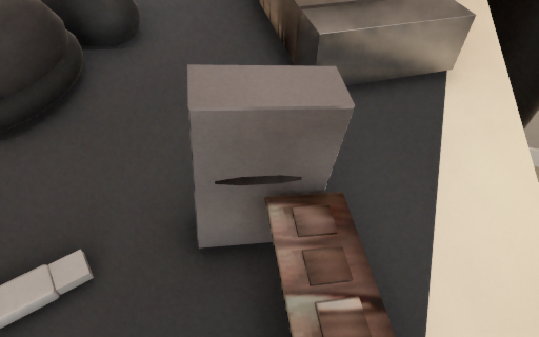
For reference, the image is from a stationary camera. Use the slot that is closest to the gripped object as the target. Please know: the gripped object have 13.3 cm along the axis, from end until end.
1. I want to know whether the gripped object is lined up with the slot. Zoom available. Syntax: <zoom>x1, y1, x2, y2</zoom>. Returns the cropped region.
<zoom>180, 17, 500, 337</zoom>
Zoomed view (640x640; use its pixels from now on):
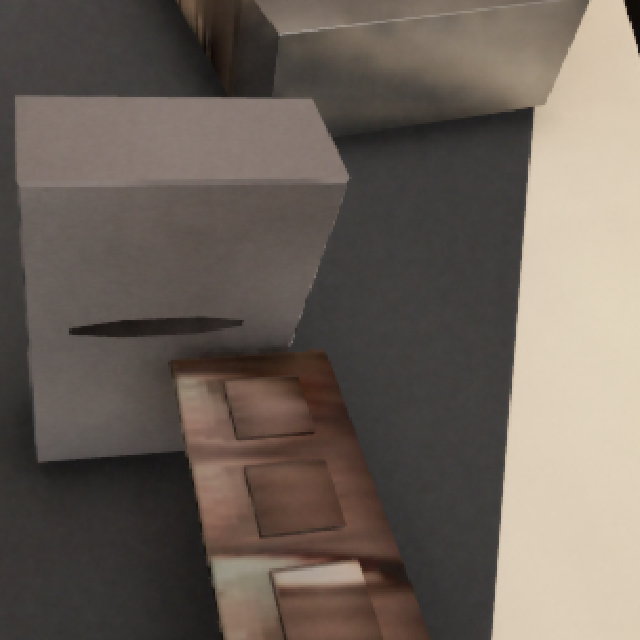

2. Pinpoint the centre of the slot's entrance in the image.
(158, 327)

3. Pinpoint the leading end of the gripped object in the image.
(248, 356)

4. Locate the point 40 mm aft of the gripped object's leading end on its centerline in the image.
(313, 588)

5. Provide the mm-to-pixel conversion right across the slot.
6.1

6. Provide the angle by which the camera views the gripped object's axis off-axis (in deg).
56.1°

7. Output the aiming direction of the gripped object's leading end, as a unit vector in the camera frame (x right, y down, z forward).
[-0.16, -0.76, 0.63]

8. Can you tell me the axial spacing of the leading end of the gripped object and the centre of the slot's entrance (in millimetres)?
1.7 mm

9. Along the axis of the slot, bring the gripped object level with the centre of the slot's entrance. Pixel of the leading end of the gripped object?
(246, 348)

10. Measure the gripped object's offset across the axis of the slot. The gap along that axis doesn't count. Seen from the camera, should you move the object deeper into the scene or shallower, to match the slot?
Shallower

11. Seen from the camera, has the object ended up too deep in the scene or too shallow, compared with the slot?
Too deep
